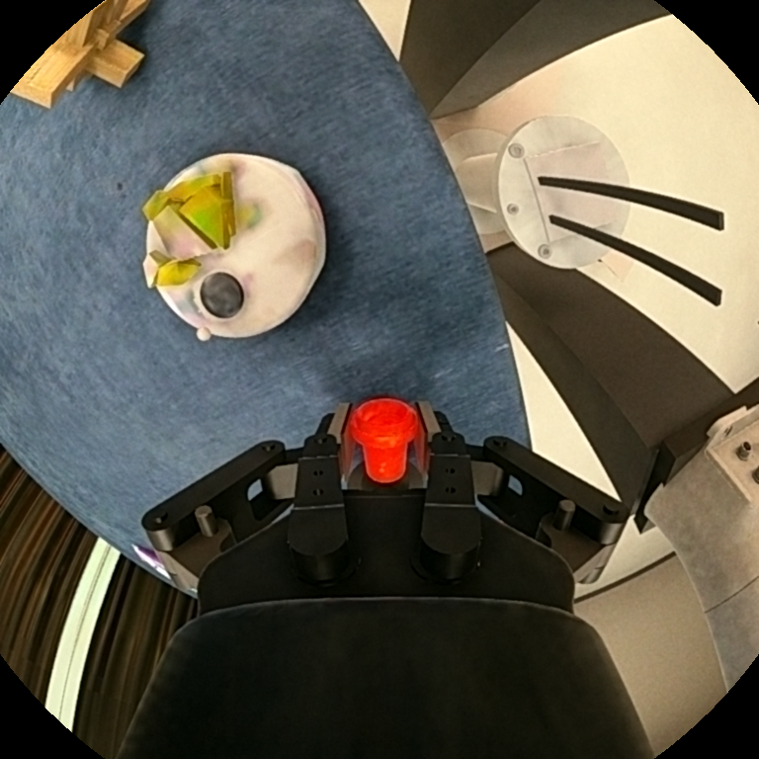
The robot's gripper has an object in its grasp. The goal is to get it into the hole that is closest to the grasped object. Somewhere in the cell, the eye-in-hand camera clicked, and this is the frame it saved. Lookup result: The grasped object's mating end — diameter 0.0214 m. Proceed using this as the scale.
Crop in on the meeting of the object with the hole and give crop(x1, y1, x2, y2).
crop(310, 380, 460, 530)
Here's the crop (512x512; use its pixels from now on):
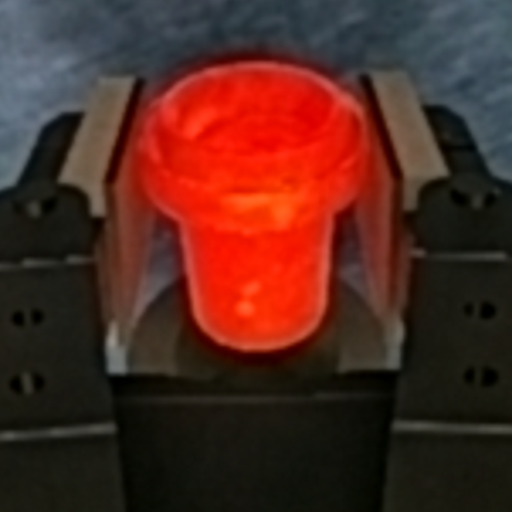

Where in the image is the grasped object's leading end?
(259, 312)

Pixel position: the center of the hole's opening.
(257, 352)

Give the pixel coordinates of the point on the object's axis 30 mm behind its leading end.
(253, 141)

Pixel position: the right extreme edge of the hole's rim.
(341, 348)

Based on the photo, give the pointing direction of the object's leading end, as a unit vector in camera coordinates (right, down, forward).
[0.04, 0.91, 0.41]

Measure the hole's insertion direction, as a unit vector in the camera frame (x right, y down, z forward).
[0.03, 0.82, 0.58]

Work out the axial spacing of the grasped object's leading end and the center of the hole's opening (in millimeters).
9.4 mm

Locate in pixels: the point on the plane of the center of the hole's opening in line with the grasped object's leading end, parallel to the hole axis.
(260, 349)

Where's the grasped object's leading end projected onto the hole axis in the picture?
(255, 314)

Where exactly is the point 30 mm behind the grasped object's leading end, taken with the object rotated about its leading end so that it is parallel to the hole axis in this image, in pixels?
(254, 168)

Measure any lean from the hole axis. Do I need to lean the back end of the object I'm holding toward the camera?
Yes.

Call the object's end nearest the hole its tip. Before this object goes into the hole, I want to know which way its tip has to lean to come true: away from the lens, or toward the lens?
Away from the lens
